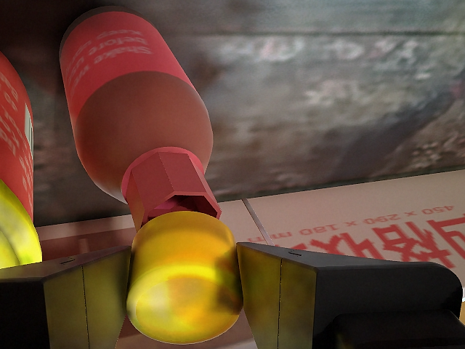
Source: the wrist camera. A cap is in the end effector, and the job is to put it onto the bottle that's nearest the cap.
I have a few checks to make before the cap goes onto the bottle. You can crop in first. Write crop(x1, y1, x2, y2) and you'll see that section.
crop(50, 139, 260, 349)
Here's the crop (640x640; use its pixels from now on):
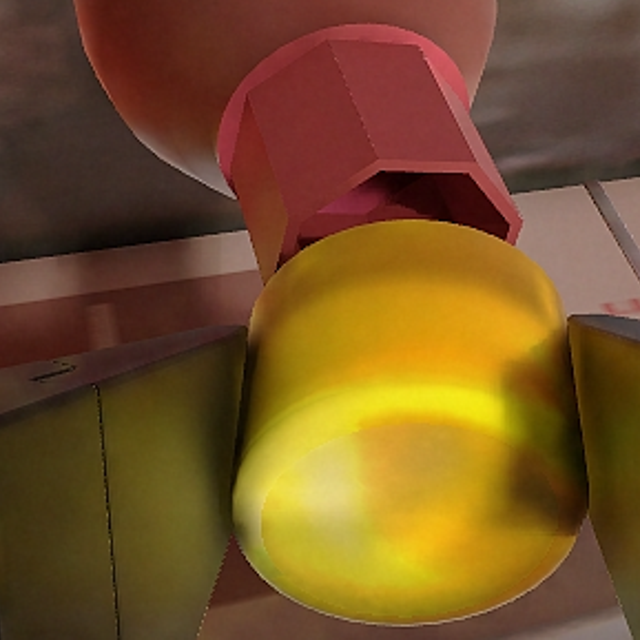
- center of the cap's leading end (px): [409, 328]
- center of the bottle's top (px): [398, 259]
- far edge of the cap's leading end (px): [447, 428]
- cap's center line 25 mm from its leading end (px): [411, 513]
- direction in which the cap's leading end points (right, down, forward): [-0.08, -0.58, 0.81]
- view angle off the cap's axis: 44°
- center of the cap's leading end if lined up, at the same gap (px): [410, 291]
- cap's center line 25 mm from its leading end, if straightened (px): [479, 505]
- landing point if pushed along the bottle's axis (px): [397, 296]
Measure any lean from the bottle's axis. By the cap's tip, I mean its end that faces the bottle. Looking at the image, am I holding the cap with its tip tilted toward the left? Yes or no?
No
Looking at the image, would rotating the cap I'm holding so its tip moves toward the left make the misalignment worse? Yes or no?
No
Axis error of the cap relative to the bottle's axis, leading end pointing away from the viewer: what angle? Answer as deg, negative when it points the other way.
5
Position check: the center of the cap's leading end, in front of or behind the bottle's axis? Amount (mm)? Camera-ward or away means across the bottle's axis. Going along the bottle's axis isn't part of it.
behind, 5.2 mm
